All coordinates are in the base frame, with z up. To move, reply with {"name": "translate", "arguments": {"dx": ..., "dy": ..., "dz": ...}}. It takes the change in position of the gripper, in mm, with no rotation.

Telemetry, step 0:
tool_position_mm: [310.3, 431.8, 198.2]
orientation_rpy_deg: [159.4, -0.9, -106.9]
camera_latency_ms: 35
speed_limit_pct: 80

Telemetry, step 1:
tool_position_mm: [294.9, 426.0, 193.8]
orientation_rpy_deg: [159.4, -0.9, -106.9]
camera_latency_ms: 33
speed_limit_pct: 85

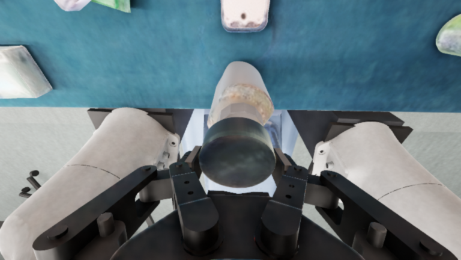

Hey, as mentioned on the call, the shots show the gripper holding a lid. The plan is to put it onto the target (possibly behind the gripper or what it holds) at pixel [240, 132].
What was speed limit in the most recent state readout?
85%

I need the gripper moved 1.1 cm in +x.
{"name": "translate", "arguments": {"dx": 11.0, "dy": 0.0, "dz": 0.0}}
